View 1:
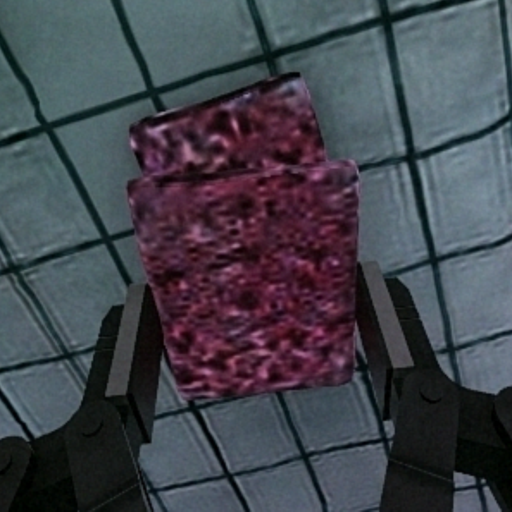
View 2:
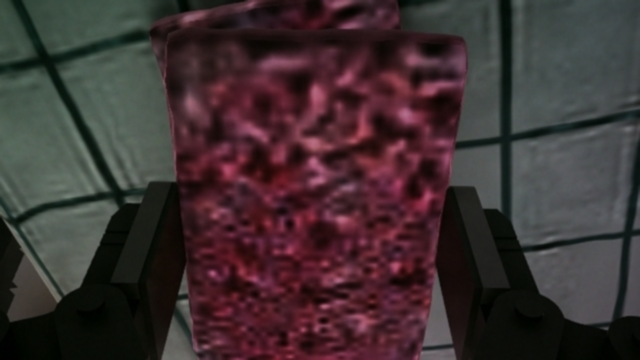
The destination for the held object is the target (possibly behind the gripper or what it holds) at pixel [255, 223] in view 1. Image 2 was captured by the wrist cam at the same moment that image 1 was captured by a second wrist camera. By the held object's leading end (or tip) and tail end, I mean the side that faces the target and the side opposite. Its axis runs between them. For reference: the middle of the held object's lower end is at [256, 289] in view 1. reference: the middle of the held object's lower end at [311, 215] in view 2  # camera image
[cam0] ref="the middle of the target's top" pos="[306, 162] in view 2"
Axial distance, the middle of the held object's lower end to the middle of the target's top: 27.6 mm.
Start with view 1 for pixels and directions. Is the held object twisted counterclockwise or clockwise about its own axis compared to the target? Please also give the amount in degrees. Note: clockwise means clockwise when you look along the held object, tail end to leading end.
12 degrees clockwise
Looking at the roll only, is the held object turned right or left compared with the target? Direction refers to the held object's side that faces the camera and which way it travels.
right
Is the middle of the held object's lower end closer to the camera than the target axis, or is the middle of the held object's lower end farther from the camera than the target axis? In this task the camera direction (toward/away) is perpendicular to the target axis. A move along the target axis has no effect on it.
farther
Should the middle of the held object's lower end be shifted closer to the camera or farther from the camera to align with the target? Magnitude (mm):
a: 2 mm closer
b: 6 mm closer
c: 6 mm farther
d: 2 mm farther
b
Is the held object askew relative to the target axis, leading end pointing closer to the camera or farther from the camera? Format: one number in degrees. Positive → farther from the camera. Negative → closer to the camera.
-8
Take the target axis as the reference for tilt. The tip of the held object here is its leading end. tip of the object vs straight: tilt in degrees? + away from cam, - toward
-8°
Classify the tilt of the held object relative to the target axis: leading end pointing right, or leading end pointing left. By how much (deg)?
1 degree left
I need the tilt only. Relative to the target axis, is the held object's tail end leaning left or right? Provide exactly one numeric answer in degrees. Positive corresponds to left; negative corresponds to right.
-1
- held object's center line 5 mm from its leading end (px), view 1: [256, 302]
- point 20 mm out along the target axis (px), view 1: [257, 257]
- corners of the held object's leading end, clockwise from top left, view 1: [123, 175], [358, 152], [353, 373], [181, 390]
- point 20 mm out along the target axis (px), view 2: [306, 212]
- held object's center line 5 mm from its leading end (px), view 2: [311, 228]
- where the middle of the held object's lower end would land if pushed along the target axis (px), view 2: [311, 144]
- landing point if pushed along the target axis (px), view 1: [254, 238]
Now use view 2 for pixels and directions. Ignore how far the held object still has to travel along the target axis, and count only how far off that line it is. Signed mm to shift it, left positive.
1 mm
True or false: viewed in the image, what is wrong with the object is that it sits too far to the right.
True
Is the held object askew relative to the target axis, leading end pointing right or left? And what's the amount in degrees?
1 degree right
